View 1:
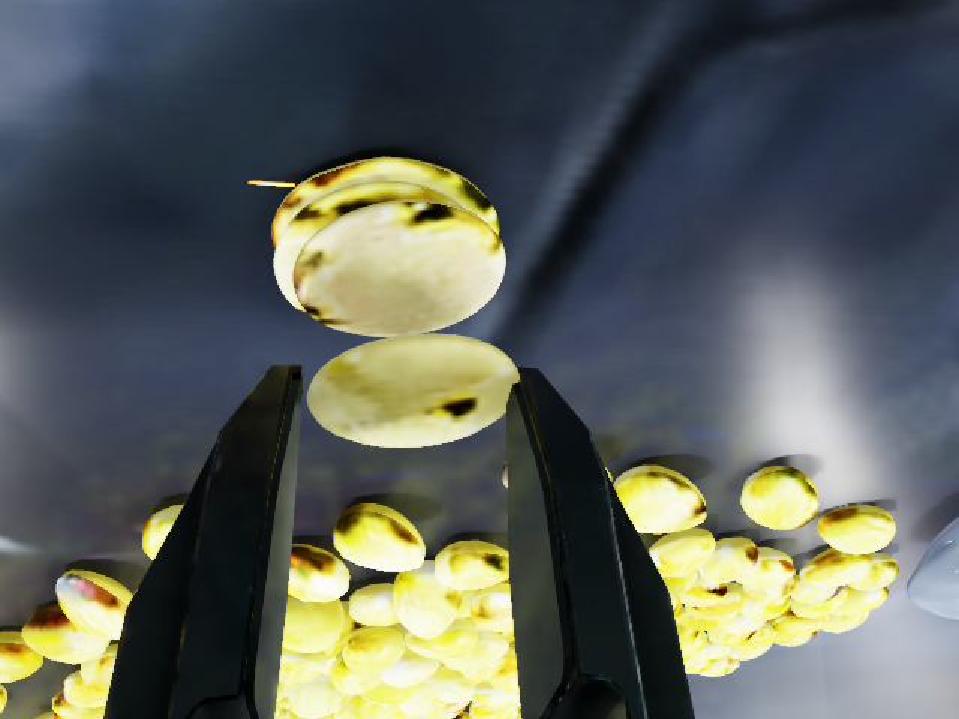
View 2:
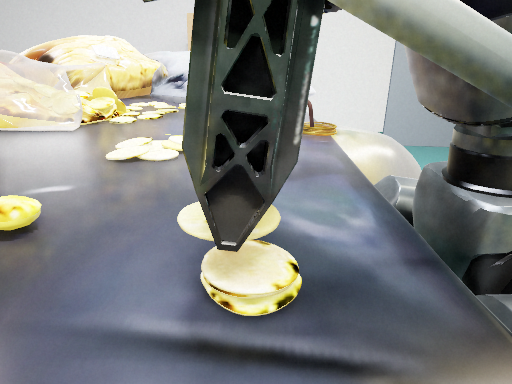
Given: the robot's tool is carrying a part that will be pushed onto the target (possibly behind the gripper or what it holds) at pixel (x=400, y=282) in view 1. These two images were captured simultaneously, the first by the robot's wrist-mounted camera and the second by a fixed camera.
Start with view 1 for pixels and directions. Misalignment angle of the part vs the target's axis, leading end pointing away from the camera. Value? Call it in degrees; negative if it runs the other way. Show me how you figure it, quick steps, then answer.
Leading end at (413, 384)
10 mm back along its center line: (419, 442)
If it were straight, that would be at (420, 441)
The difference has a component of 0.3 px farther from the camera
At about 2.97 px/mm, that's 0.3 / 2.97 = 0.1 mm
Its tail end leans asin(0.1 / 10) = 1° that way, so its leading end points closer to the camera
Answer: -1

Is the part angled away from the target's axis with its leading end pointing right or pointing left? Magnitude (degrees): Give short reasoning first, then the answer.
Leading end at (413, 384)
10 mm back along its center line: (419, 442)
If it were straight, that would be at (420, 441)
The difference has a component of 0.9 px left
At about 6.67 px/mm, that's 0.9 / 6.67 = 0.1 mm
Its tail end leans asin(0.1 / 10) = 1° that way, so its leading end points right
Answer: 1° right

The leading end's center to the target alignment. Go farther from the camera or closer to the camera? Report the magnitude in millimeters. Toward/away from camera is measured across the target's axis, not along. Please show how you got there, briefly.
View 1: leading end at (413, 384), target at (400, 282)
View 2: leading end at (229, 221), target at (250, 259)
Let g be the gap along the axis, d the offset away from view 1's camera, and s the offset to the right in view 1
s ≈ 0.3 mm
In view 1 it looks 16.1 mm out along the axis: 0.79 g + 0.61 d = 16.1
In view 2 it looks -7.2 mm across the axis (right is positive): -0.99 d + 0.16 s = -7.2
Solving: g = 14.7 mm, d = 7.3 mm
Answer: 7.3 mm closer
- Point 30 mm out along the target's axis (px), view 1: (420, 452)
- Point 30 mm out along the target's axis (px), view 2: (252, 176)
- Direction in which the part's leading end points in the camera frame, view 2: [-0.01, 0.94, 0.33]
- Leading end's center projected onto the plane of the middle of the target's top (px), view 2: (229, 261)
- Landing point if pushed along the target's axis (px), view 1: (405, 308)
